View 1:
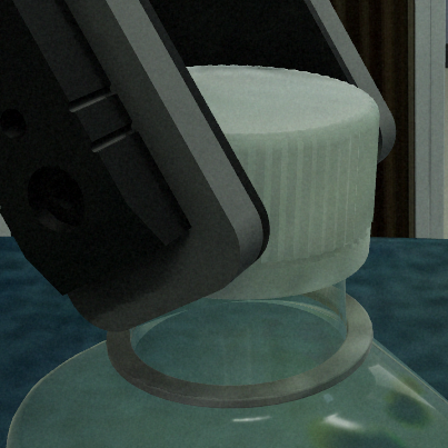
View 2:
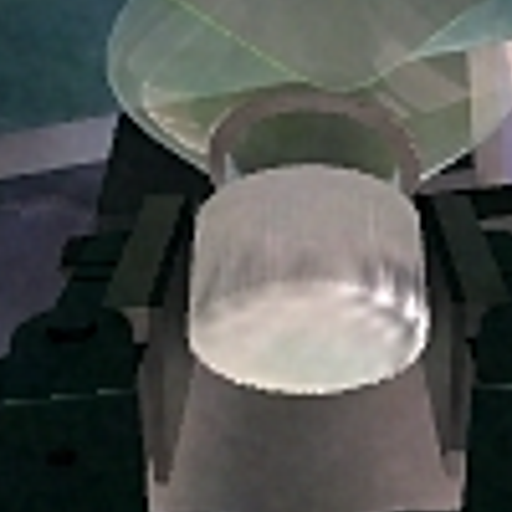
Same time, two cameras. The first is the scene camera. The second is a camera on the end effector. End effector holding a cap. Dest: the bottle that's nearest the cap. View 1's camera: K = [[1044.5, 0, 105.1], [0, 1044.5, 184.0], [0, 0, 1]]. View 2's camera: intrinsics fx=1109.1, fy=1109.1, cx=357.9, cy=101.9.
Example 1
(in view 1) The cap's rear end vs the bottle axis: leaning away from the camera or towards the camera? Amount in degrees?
Away, 0.8 degrees
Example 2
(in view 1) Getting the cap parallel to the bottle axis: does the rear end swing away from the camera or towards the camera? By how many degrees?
Towards, 0.8 degrees
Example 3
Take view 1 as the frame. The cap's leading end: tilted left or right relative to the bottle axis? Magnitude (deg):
Left, 5.2 degrees
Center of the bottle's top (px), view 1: (236, 326)
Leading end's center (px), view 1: (228, 240)
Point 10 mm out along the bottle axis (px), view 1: (231, 251)
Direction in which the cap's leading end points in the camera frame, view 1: [0.01, 0.94, 0.34]
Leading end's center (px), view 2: (308, 231)
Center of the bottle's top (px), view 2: (313, 170)
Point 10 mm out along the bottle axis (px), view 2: (309, 224)
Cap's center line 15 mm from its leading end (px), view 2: (308, 326)
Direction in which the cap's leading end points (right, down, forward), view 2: [-0.03, -0.77, 0.64]
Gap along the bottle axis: 11.5 mm
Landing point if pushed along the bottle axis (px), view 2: (313, 169)
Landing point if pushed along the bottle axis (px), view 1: (234, 327)
